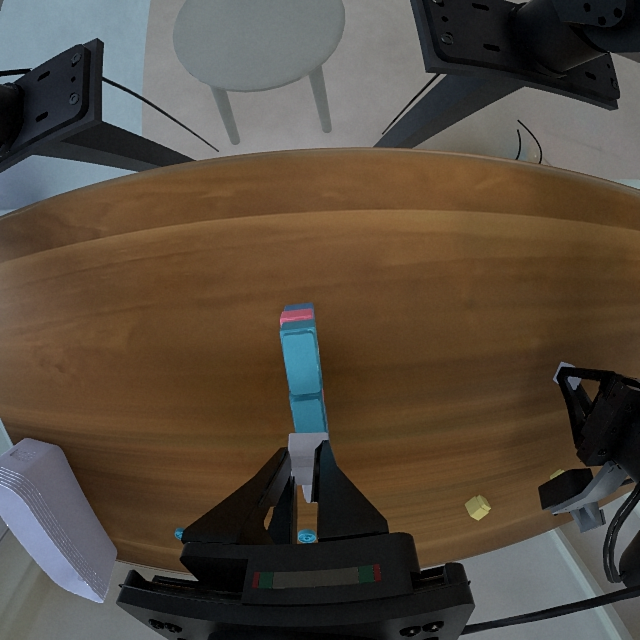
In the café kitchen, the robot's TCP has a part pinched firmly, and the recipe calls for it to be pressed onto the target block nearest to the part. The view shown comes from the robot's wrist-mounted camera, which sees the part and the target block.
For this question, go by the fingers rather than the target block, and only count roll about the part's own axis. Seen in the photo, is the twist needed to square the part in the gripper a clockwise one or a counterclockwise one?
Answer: It's a counterclockwise twist.

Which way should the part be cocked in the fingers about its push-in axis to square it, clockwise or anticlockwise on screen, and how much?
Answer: anticlockwise, 9°

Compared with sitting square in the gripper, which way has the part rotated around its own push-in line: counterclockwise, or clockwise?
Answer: It has rotated clockwise, by 9 degrees.

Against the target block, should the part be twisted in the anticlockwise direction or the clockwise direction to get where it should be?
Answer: anticlockwise

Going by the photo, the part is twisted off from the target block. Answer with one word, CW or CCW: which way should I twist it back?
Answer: CCW

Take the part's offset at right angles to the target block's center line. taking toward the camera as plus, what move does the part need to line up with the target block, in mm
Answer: -8 mm

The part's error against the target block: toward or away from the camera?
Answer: Toward

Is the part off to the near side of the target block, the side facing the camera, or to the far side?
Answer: near

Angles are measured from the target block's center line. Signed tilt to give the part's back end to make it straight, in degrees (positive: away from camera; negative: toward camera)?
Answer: -12°

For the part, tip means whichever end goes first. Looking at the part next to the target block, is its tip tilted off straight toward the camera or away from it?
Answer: Its tip is tilted off toward the camera.

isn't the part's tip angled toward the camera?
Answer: yes
